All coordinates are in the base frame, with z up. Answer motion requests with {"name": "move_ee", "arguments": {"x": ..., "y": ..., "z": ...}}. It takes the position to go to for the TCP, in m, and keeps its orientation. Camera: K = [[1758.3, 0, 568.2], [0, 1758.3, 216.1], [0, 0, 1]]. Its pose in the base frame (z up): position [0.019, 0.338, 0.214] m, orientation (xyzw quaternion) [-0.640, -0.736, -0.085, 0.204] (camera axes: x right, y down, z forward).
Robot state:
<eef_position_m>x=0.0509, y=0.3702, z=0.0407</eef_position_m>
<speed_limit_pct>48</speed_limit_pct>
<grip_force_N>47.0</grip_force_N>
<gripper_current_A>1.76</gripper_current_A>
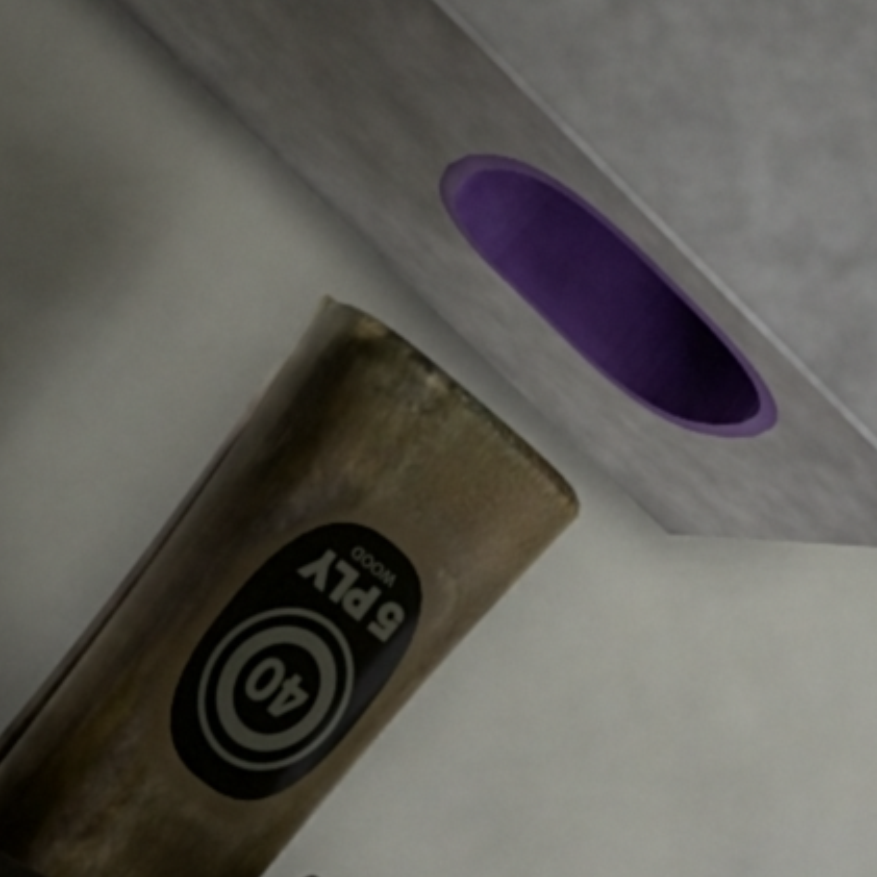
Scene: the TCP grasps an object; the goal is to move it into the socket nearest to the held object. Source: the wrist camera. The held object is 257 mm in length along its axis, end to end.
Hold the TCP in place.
{"name": "move_ee", "arguments": {"x": 0.0509, "y": 0.3702, "z": 0.0407}}

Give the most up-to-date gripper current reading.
1.76 A
